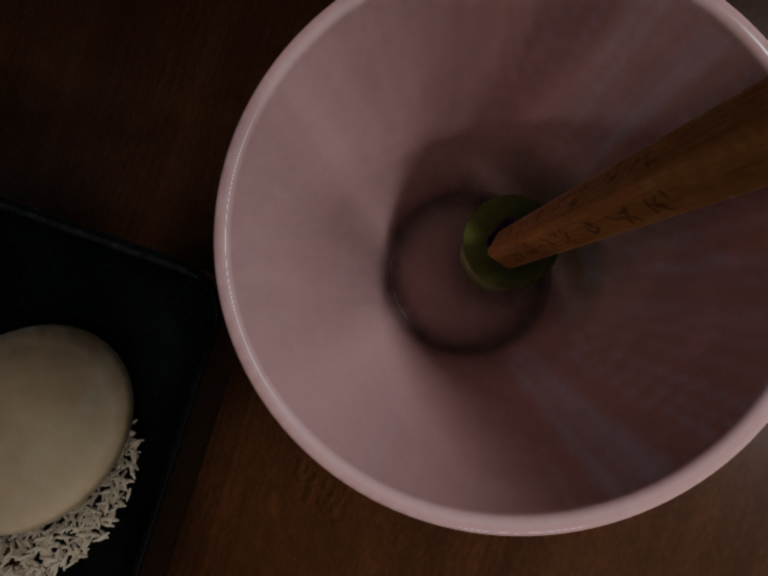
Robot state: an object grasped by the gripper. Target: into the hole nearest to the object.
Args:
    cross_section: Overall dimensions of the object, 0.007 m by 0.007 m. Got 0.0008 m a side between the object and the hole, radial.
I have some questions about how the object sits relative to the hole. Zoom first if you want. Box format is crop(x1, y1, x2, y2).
crop(450, 180, 570, 300)
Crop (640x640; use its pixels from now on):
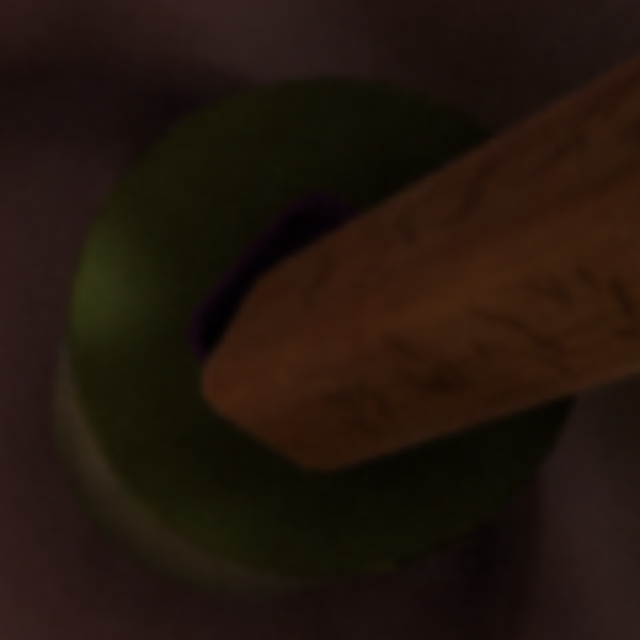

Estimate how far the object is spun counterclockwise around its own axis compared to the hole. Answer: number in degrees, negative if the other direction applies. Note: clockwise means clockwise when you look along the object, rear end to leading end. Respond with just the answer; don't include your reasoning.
10

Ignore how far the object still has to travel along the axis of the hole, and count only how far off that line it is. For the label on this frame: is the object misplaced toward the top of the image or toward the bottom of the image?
Bottom

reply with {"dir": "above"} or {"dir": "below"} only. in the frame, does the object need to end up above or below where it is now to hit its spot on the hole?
{"dir": "above"}

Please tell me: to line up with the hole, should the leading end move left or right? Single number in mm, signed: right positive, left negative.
1.9
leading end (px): (294, 371)
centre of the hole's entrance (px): (323, 323)
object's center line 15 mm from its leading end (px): (467, 294)
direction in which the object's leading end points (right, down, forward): [-0.10, 0.08, 0.99]
